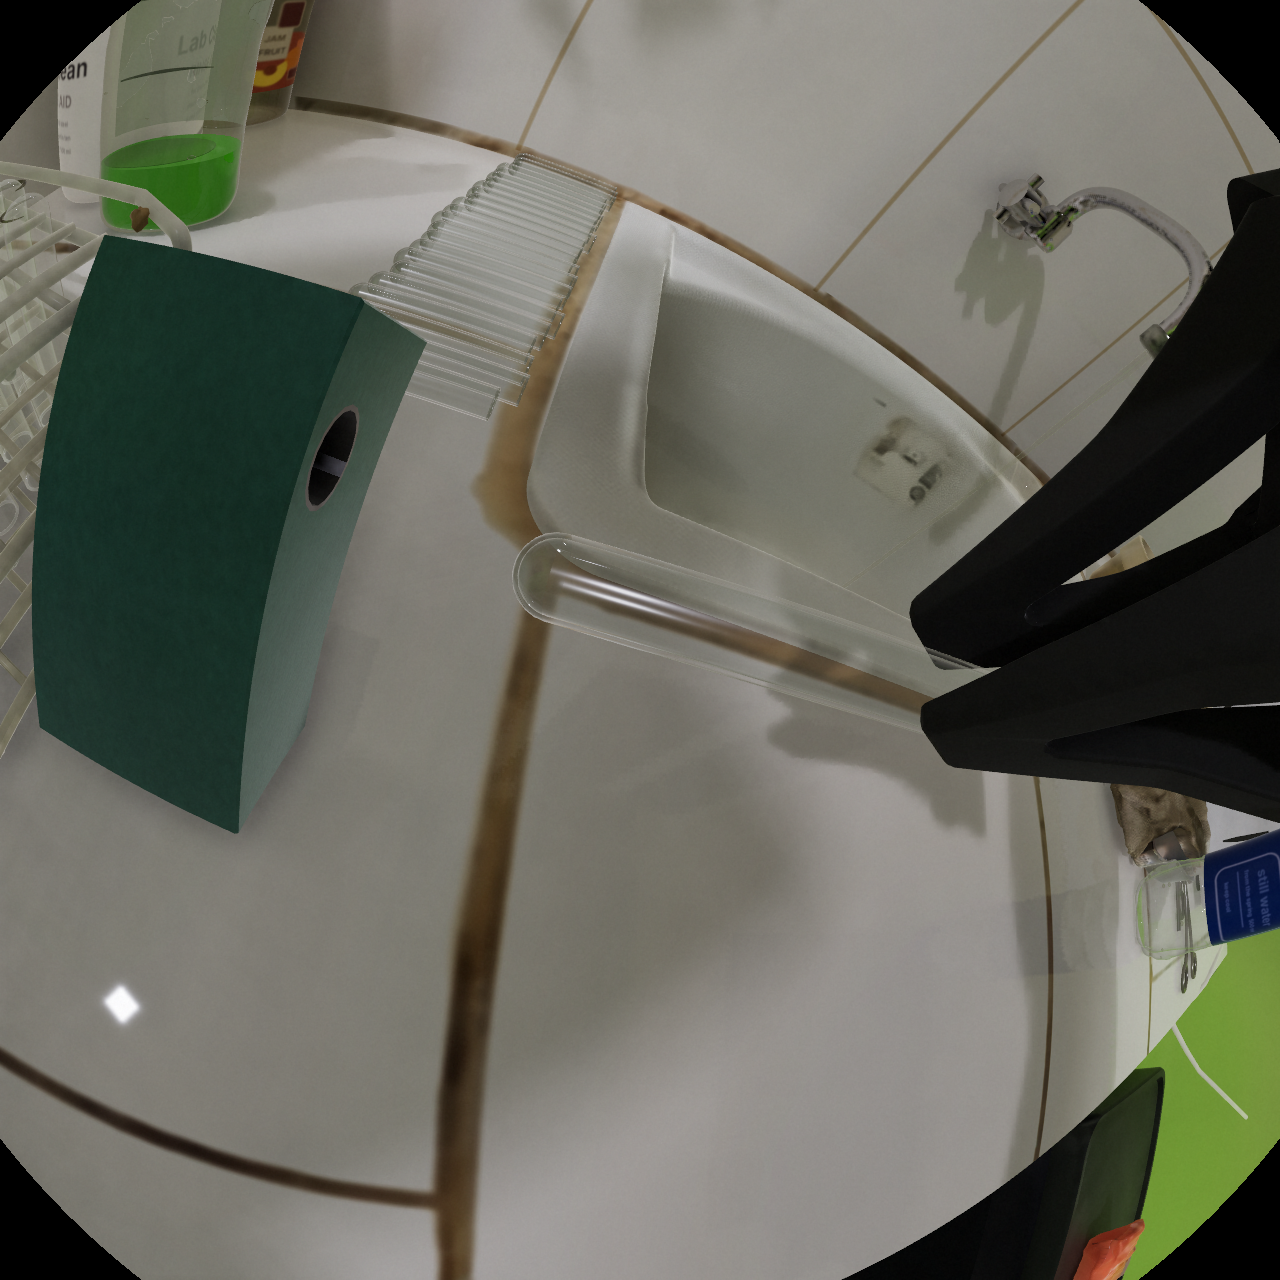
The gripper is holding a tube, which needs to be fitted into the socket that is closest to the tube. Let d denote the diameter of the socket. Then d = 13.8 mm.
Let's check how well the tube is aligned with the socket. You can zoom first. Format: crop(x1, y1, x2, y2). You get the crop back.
crop(140, 280, 840, 980)
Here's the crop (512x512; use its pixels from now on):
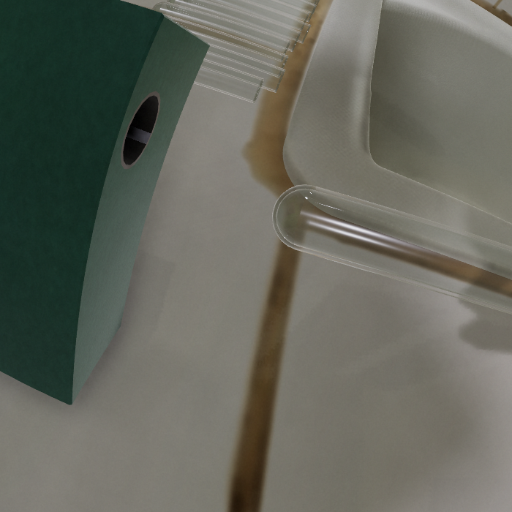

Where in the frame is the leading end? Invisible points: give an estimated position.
(274, 208)

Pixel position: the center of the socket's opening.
(141, 130)

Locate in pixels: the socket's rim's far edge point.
(150, 135)

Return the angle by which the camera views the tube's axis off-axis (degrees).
75°

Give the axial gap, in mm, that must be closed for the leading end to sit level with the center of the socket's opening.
29.1 mm

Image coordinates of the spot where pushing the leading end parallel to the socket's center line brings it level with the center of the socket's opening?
(124, 149)

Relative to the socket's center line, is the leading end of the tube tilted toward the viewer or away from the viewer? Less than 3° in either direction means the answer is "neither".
Away

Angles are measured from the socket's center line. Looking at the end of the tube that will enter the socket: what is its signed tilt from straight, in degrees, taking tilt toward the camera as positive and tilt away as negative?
-18°

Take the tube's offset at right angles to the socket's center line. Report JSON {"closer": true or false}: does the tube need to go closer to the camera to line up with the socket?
{"closer": false}

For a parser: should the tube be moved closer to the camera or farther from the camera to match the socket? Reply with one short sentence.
It should be moved farther from the camera.

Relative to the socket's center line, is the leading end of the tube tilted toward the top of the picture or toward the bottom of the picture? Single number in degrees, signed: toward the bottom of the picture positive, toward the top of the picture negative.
+6

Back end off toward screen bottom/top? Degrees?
Toward screen top, 6°
